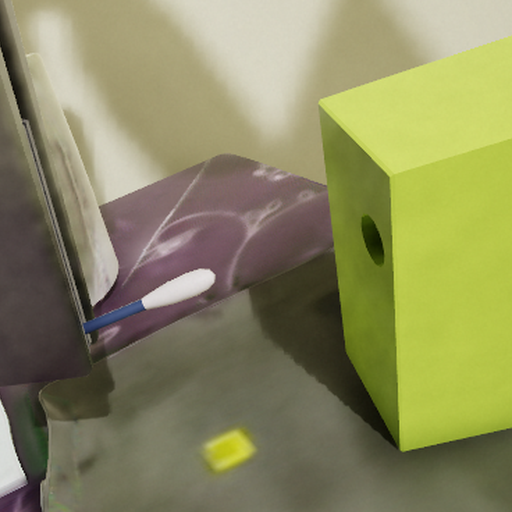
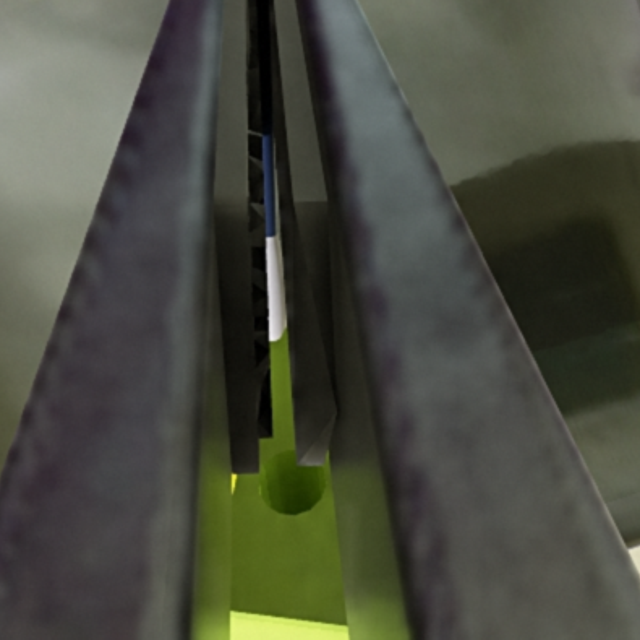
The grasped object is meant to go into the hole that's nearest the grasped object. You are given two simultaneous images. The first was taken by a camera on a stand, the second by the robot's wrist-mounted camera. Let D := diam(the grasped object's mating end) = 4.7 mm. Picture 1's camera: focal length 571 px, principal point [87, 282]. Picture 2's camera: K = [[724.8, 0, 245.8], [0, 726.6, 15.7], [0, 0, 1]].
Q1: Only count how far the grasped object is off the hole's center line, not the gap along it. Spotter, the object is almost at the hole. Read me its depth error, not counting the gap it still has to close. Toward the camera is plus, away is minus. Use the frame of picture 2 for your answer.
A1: +2.2 mm
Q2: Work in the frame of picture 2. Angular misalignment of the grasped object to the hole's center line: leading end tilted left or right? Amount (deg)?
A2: 6 deg left
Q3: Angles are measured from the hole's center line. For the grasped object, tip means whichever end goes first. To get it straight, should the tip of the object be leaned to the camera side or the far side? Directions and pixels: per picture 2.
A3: Lean it 10° to the far side.
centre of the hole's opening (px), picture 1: [372, 240]
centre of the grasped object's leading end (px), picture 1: [214, 274]
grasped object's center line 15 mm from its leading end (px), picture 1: [144, 304]
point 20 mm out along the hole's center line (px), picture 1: [262, 271]
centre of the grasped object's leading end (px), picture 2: [271, 339]
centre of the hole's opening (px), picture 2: [292, 481]
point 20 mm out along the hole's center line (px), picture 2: [277, 377]
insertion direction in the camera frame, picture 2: [0.12, 0.94, 0.33]
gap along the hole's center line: 28.7 mm
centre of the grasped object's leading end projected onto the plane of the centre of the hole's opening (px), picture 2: [293, 495]
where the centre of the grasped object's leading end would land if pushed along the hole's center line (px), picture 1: [370, 229]
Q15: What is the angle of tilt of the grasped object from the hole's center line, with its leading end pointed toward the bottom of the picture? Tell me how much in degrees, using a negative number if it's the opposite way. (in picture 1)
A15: -7
